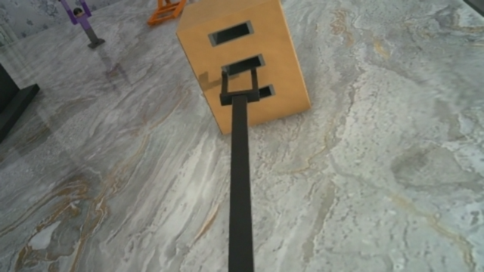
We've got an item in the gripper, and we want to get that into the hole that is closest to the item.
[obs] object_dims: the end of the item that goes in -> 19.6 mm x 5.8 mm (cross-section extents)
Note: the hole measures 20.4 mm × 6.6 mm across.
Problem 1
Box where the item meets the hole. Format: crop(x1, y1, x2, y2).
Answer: crop(170, 20, 310, 160)
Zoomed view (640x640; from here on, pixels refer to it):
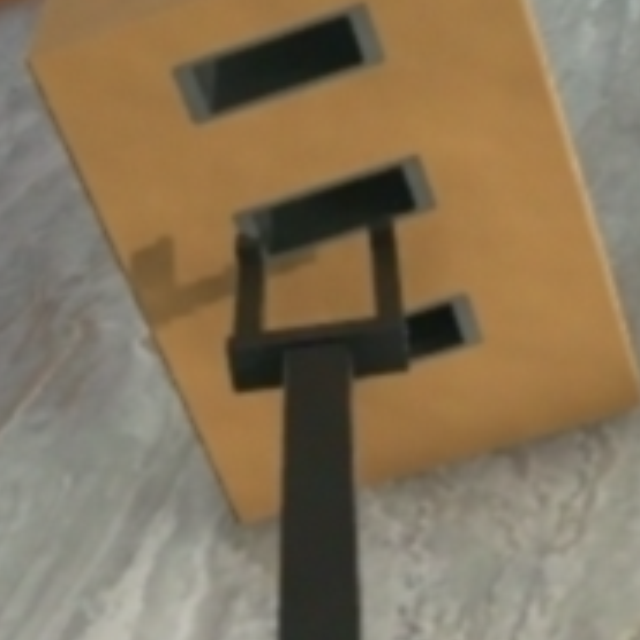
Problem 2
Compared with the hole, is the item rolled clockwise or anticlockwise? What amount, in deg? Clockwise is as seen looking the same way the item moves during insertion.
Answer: 11.6° clockwise
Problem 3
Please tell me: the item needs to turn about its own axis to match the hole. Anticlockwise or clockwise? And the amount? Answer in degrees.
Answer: 11.6° anticlockwise
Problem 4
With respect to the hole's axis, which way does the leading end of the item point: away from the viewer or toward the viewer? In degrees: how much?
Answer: 4.0° away
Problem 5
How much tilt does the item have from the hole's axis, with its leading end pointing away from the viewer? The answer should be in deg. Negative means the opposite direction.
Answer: 4.0
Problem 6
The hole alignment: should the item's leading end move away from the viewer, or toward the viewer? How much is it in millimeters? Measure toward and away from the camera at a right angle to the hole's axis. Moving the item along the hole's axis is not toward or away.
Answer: 0.1 mm away
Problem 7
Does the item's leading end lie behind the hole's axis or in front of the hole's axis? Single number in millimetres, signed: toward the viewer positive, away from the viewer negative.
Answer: 0.1
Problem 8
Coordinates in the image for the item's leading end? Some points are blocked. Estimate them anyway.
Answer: (316, 243)
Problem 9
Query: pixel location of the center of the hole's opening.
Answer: (334, 211)
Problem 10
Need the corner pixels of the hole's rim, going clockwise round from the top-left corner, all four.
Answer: (250, 213), (401, 164), (417, 209), (268, 257)
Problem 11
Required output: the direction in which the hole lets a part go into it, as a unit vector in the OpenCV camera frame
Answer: [-0.01, -0.56, 0.83]
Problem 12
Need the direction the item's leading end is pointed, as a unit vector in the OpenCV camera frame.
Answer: [-0.01, -0.50, 0.86]
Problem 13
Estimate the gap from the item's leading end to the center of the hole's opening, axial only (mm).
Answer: 9.5
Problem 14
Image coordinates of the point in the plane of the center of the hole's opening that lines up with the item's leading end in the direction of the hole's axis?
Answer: (316, 211)
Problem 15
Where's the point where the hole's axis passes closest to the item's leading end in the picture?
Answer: (335, 243)
